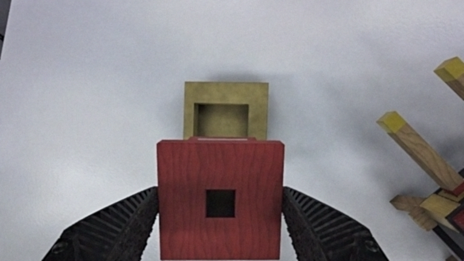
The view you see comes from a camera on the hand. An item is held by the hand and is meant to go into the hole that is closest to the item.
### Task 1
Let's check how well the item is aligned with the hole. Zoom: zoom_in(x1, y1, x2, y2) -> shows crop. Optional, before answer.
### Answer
zoom_in(130, 40, 350, 260)
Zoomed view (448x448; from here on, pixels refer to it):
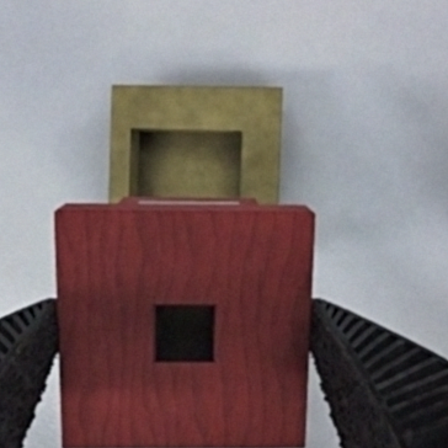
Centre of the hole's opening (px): (184, 185)
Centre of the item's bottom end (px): (188, 261)
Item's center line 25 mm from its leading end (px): (187, 282)
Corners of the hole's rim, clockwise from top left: (130, 128), (242, 130), (238, 244), (127, 239)
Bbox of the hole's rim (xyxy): [127, 128, 242, 244]
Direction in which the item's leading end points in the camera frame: [-0.02, -0.14, 0.99]
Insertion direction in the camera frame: [0.11, -0.02, 0.99]
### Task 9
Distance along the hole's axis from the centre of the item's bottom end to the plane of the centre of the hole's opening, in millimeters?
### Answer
Hard to tell from nearly end-on: probably 23 to 49 mm. A side view would help.
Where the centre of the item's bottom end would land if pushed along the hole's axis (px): (201, 246)
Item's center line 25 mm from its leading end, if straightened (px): (178, 274)
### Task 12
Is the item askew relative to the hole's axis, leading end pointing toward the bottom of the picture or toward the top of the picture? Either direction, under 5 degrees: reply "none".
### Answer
Up
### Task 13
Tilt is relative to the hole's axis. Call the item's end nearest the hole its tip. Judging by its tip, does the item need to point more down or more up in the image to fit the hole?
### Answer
down
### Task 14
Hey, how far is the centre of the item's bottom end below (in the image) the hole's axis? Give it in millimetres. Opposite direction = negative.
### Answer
30
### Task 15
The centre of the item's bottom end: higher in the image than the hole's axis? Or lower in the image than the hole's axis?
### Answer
Lower
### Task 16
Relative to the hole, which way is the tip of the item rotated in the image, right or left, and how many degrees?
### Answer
Left, 7 degrees
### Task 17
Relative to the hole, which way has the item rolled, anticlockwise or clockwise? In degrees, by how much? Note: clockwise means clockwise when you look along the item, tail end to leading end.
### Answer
1 degree anticlockwise
